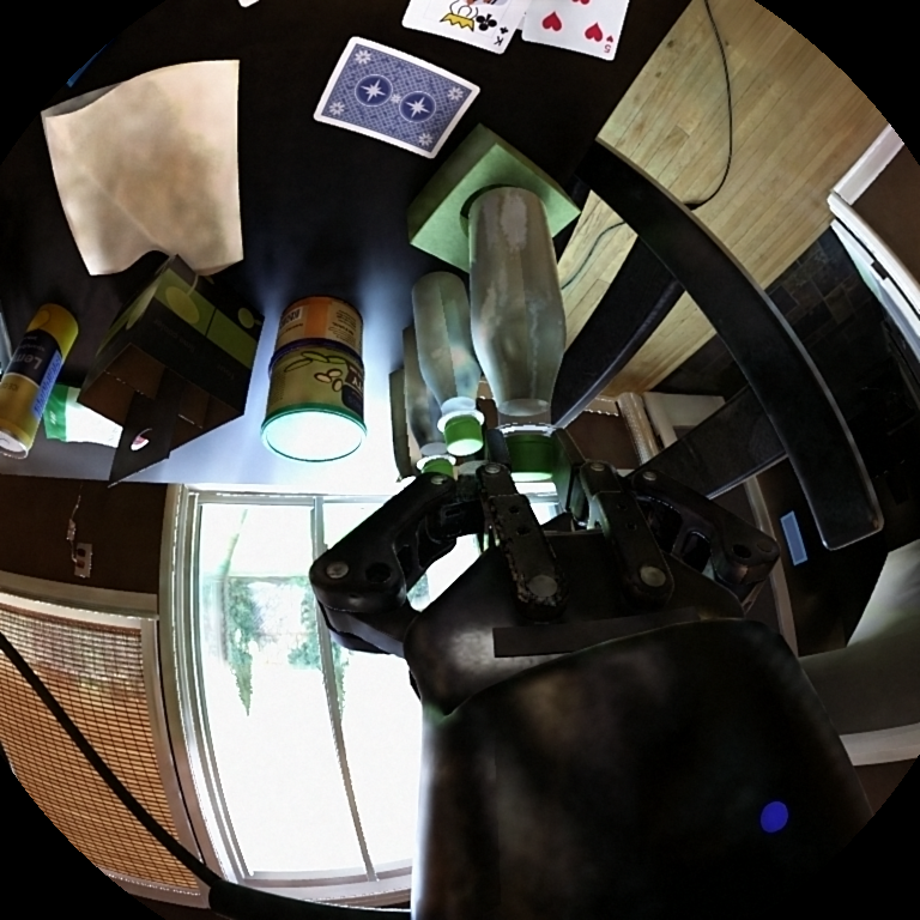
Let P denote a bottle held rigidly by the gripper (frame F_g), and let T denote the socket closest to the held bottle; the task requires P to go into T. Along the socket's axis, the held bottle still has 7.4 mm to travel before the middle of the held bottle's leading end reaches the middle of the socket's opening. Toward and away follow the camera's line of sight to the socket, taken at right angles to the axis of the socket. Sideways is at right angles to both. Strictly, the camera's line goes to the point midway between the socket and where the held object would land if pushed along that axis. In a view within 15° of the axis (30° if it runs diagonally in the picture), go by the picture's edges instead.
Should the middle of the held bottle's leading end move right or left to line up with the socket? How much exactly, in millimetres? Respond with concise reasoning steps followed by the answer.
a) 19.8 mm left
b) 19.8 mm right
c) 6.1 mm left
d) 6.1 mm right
Leading end at [508, 216], socket at [497, 217]
Gap along the axis ≈ 7.4 mm
Pushed straight in, it lands at [505, 210]
Its miss has a component of 9.4 px right
Scale that way ≈ 1.53 px/mm
Offset = 9.4 / 1.53 = 6.1 mm
=> c
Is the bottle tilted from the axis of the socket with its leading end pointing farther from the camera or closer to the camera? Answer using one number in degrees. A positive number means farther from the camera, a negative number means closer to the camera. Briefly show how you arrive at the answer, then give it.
Leading end at [508, 216]
50 mm back along its center line: [514, 273]
If it were straight, that would be at [529, 259]
The difference has a component of 9.8 px farther from the camera
At about 1.38 px/mm, that's 9.8 / 1.38 = 7.1 mm
Its tail end leans asin(7.1 / 50) = 8° that way, so its leading end points closer to the camera
=> -8
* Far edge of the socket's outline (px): [511, 243]
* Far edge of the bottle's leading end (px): [520, 240]
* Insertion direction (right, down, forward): [-0.14, -0.90, 0.41]
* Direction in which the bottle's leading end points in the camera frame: [0.00, -0.98, 0.20]
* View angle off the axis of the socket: 31 deg
